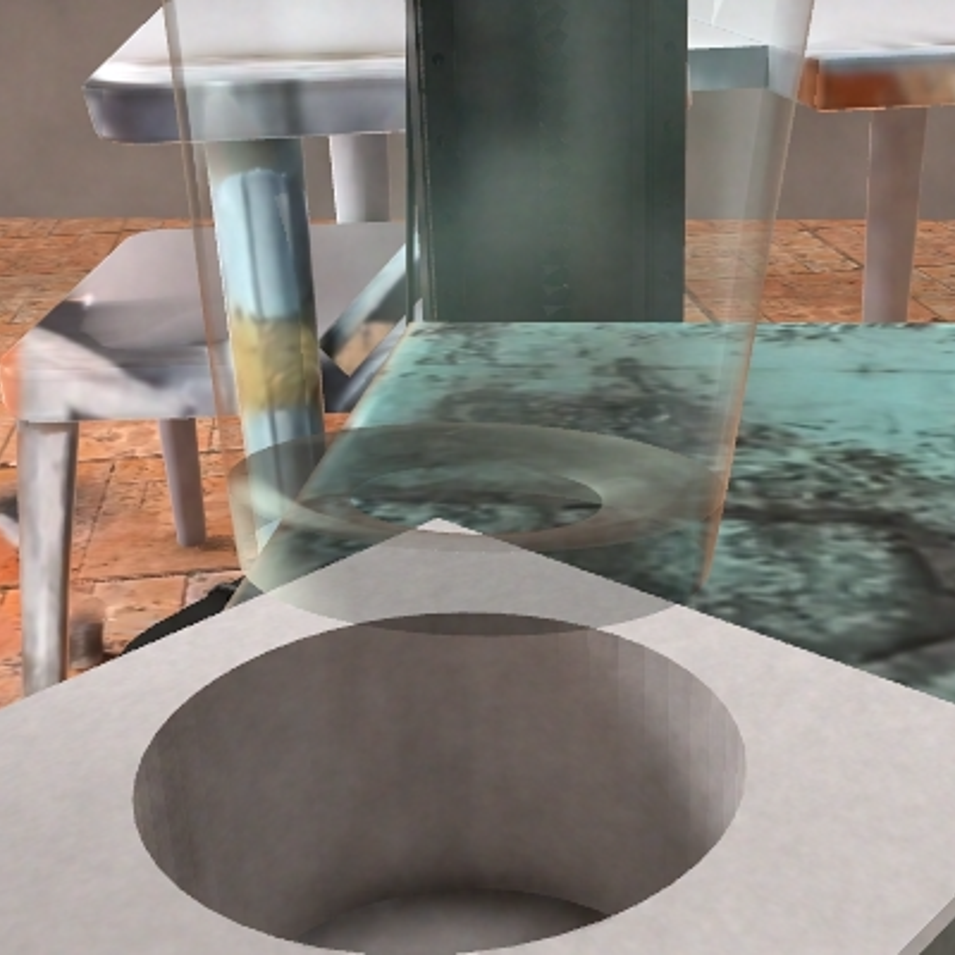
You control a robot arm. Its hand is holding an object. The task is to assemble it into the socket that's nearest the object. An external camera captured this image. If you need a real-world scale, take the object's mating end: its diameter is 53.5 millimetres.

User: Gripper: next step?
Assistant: Tilt the object's top 4 degrees left and 7 degrees to the near side, pivoting on its bottom. Shift the object 4 mm left and 4 mm to the near side. Then slide it straight in.
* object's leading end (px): (475, 553)
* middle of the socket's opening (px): (442, 751)
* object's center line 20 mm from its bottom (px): (481, 349)
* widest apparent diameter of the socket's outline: 615 px
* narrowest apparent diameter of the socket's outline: 340 px
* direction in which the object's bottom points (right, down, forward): [-0.04, 0.96, 0.26]
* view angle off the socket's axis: 58 degrees
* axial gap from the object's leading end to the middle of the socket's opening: 19 mm
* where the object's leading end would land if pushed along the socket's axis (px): (482, 724)
